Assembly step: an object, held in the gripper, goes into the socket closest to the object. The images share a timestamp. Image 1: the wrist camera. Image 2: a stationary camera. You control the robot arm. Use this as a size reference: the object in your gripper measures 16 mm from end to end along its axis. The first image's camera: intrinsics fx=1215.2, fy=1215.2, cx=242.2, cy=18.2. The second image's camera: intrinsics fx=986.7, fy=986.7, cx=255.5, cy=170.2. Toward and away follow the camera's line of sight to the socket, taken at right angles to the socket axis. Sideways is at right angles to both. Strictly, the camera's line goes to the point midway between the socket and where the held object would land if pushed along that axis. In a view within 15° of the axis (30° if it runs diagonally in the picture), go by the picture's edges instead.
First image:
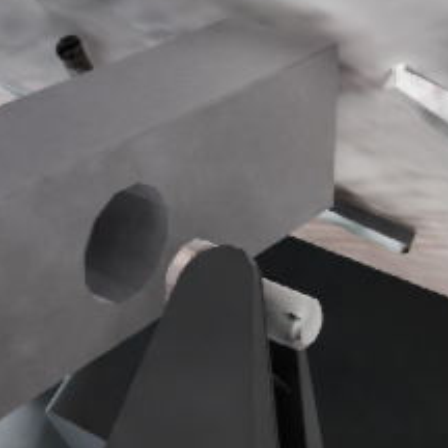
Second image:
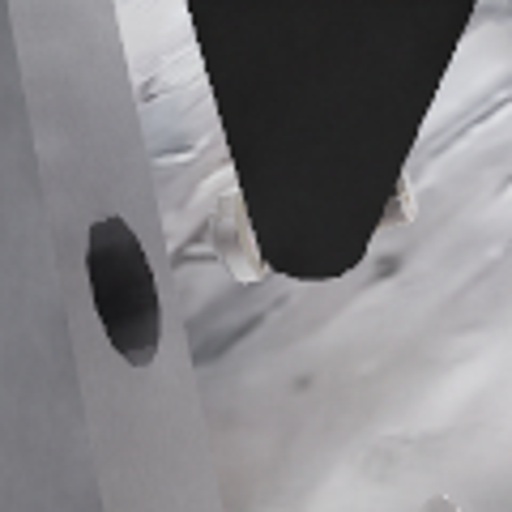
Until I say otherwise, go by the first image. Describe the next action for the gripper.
It's lined up and straight, so push it straight in.
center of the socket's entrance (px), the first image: (127, 243)
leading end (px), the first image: (178, 271)
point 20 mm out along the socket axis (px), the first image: (283, 307)
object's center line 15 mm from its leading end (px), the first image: (304, 323)
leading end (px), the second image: (218, 241)
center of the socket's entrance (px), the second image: (126, 288)
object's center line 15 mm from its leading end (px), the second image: (398, 192)
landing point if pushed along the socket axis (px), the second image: (124, 268)
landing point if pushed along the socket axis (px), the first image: (116, 245)
